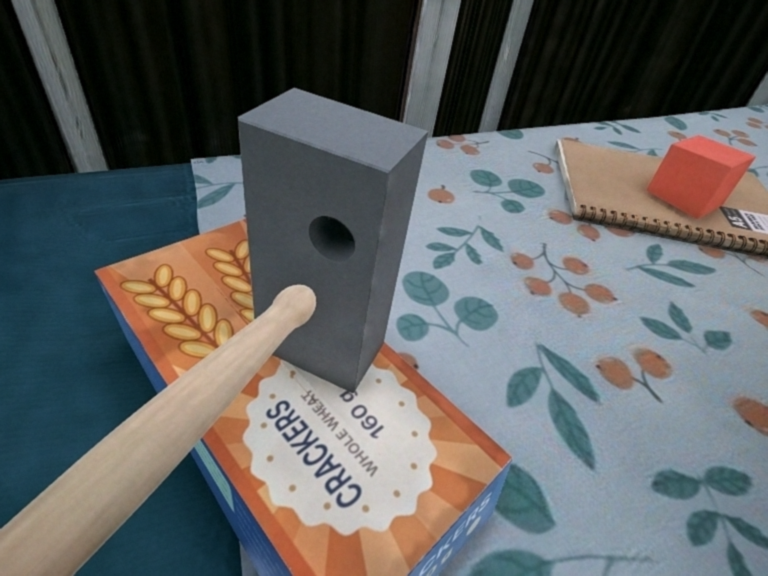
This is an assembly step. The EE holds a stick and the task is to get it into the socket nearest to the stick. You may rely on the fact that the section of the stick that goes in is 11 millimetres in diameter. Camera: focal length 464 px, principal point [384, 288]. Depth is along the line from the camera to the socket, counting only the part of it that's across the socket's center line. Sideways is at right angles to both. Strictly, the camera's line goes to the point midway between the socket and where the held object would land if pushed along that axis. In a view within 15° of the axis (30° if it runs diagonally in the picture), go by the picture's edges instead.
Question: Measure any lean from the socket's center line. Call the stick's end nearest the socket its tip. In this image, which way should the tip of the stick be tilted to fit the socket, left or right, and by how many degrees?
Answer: Left, 4 degrees

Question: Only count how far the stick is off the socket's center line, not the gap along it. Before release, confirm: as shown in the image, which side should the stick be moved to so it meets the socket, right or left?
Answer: Left

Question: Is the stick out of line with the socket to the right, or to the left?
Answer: right

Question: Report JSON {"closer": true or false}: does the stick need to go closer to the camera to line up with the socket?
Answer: {"closer": true}

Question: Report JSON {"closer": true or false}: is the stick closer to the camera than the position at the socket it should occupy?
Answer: {"closer": false}

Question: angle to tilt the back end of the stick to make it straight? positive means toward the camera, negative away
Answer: +11°
